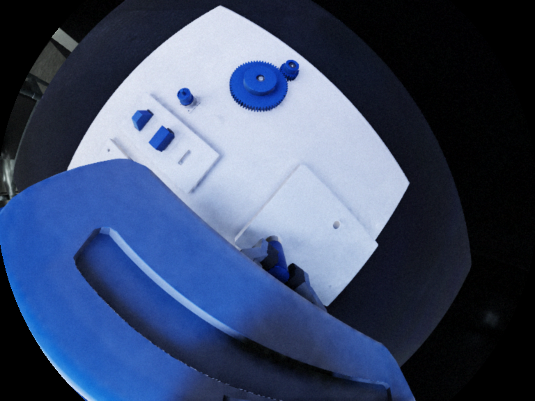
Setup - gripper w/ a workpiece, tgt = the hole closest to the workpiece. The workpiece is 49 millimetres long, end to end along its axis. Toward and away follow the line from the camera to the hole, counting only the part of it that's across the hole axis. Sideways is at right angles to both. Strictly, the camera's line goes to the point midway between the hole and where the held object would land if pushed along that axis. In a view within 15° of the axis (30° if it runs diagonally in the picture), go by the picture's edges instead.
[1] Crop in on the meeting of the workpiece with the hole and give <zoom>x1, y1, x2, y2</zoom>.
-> <zoom>220, 190, 320, 290</zoom>
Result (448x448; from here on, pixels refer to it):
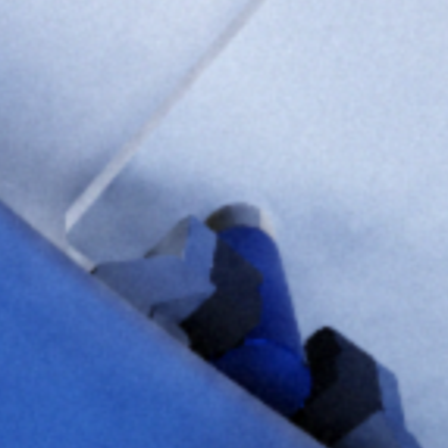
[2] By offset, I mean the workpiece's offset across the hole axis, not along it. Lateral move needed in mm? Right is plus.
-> 1.6 mm
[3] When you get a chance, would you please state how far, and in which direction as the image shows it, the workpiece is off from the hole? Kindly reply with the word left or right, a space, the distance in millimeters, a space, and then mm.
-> left 1.6 mm
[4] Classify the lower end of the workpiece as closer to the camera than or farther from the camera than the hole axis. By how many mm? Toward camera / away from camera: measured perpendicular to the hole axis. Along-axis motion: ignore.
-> 4.6 mm closer
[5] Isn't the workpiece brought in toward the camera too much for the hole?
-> Yes
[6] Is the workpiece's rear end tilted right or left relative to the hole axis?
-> Left
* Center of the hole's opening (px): (237,239)
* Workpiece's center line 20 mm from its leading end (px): (246,303)
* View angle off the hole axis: 22 degrees
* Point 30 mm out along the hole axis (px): (268,289)
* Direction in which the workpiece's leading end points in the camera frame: [-0.02, -0.13, 0.99]
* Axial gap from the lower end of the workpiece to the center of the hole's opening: 21.6 mm
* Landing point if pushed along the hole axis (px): (221,227)
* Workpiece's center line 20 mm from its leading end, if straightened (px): (264,299)
